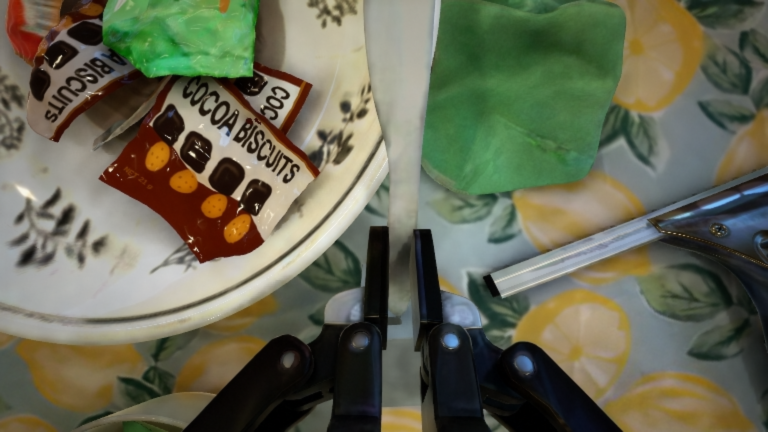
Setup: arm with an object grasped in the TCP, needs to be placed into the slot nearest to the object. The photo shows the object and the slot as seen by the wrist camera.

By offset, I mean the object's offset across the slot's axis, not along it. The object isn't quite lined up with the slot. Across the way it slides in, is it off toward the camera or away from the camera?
away

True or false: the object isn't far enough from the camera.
False

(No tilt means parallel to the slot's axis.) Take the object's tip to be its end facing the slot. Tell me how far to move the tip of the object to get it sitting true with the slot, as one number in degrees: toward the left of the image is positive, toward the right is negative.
-3.3°

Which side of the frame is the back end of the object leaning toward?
Right

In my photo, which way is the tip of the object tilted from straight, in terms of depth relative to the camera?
Away from the camera

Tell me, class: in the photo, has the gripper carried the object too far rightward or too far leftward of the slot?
It has carried it too far rightward.

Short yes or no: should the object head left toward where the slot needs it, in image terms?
Yes
